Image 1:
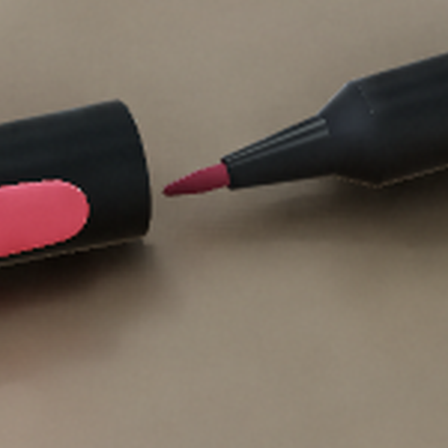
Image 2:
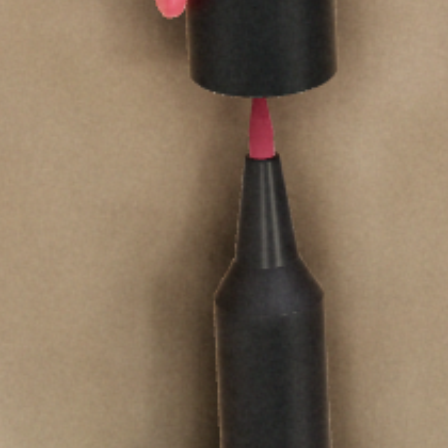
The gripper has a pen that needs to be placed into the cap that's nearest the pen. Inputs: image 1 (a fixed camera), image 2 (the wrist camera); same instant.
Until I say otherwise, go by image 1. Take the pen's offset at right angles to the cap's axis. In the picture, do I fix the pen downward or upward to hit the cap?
Fix it upward in the picture.
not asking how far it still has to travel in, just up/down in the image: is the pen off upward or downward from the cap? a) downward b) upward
a
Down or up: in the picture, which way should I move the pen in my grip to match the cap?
up
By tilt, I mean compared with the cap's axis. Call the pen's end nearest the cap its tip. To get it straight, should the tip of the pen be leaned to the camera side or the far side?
Lean it 3° to the camera side.
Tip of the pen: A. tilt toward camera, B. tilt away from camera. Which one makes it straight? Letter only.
A
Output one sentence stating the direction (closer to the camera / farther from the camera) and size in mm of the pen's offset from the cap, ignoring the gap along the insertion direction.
The pen is 1 mm farther from the camera.
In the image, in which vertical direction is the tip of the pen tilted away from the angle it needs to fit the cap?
Down
